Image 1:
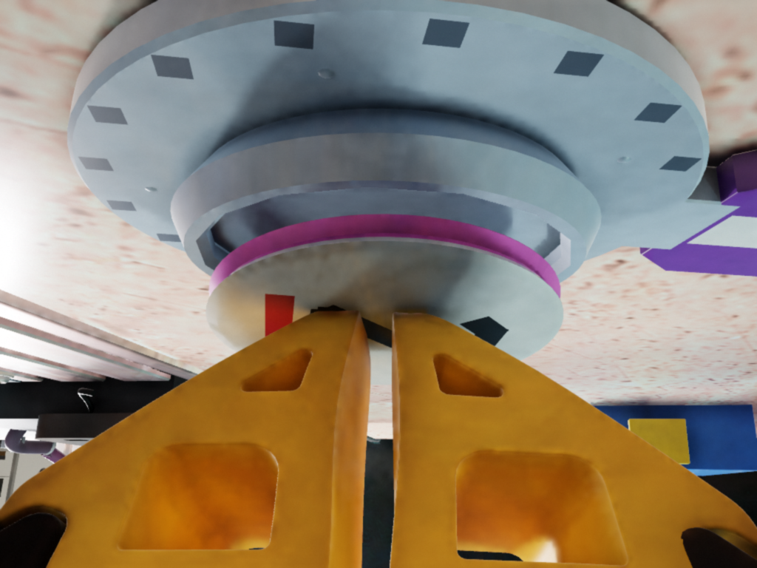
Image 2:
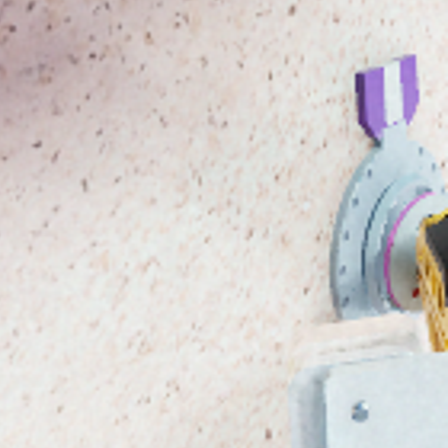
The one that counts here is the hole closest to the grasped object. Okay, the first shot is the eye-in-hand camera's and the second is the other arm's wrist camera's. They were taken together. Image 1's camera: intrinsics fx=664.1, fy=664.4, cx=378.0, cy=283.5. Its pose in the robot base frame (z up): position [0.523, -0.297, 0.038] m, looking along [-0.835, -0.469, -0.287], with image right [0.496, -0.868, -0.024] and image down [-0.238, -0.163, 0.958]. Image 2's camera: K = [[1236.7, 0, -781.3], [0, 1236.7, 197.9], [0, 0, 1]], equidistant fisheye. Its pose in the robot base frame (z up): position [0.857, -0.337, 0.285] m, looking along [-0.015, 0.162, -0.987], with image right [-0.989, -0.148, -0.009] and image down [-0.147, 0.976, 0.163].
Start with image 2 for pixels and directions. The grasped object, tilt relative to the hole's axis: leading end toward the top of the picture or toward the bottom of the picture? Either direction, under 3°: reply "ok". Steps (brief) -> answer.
Leading end at [421, 252]
10 mm back along its center line: [439, 259]
If it were straight, that would be at [442, 258]
The difference has a component of 2.4 px toward the bottom of the picture
At about 3.07 px/mm, that's 2.4 / 3.07 = 0.8 mm
Its back end leans asin(0.8 / 10) = 5° that way, so its leading end points toward the top of the picture
Answer: Up
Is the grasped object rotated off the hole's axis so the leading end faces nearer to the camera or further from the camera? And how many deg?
Further, 9°
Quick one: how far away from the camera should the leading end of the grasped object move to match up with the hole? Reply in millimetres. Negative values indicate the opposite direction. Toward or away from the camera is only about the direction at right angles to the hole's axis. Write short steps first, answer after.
Image 2: leading end at [421, 252], hole at [412, 249]
Image 1: leading end at [384, 304], hole at [384, 264]
Let g be the gap along the axis, d the offset away from image 2's camera, and s the offset downward in image 2
s ≈ 0.1 mm
In image 2 it looks 3.9 mm out along the axis: 0.83 g + 0.56 d = 3.9
In image 1 it looks 0.1 mm across the axis (right is positive): -0.5 d - 0.86 s = 0.1
Solving: g = 4.9 mm, d = -0.4 mm
Answer: +0.4
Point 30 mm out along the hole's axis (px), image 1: [378, 531]
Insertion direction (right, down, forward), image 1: [0.02, -0.96, 0.29]
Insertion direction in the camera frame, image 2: [0.01, -0.16, 0.99]
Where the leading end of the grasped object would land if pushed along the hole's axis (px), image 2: [411, 249]
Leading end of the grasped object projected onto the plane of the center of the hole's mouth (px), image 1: [385, 263]
